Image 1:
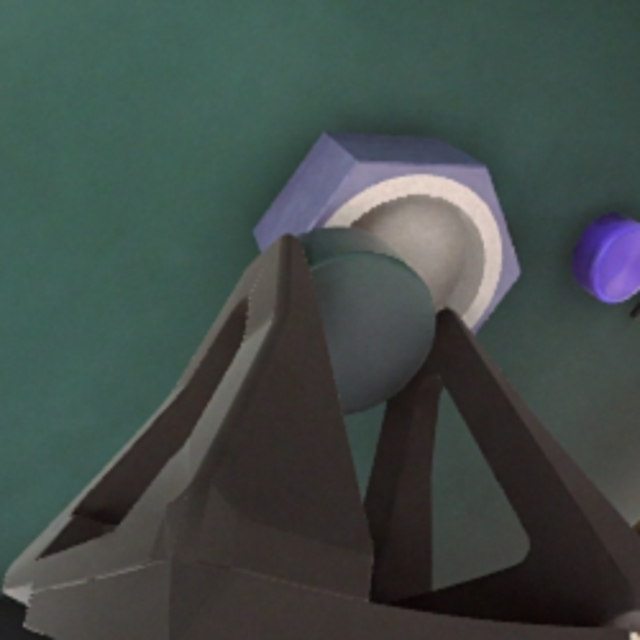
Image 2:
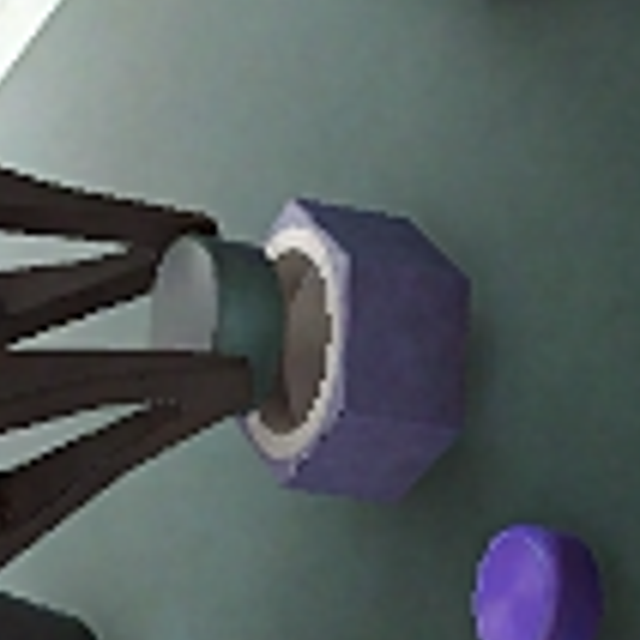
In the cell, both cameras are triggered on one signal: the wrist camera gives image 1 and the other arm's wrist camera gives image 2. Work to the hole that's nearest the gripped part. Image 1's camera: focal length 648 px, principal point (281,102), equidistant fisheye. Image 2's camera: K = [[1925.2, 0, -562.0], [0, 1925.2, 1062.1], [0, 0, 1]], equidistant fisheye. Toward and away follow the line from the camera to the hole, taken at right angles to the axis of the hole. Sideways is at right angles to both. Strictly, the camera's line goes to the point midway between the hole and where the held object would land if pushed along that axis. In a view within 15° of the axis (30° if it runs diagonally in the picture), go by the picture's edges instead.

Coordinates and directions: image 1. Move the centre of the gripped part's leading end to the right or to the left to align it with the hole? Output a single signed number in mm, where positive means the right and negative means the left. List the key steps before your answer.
Leading end at (328,307), hole at (407,278)
Gap along the axis ≈ 1.1 mm
Pushed straight in, it lands at (326,305)
Its miss has a component of 81.3 px to the left
Scale that way ≈ 4.53 px/mm
Offset = 81.3 / 4.53 = 17.9 mm
Final answer: +17.9
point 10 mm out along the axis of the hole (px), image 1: (423,297)
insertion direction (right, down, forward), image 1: [-0.19, -0.18, 0.97]
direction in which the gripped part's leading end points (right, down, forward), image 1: [-0.20, -0.16, 0.97]
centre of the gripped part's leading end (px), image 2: (245,331)
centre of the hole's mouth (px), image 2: (286,341)
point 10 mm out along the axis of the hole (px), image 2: (243,335)
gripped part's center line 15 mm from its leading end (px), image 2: (182,321)
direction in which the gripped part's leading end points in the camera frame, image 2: [1.00, 0.02, 0.04]
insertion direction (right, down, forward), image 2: [1.00, 0.02, 0.03]
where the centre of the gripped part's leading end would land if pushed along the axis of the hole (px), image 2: (249,331)
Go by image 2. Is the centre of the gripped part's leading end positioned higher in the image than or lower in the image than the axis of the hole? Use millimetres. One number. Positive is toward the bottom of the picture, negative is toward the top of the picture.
-1.0
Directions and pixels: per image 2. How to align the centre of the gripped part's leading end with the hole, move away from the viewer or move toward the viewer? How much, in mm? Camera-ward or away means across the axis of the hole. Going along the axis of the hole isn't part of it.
toward, 19.0 mm
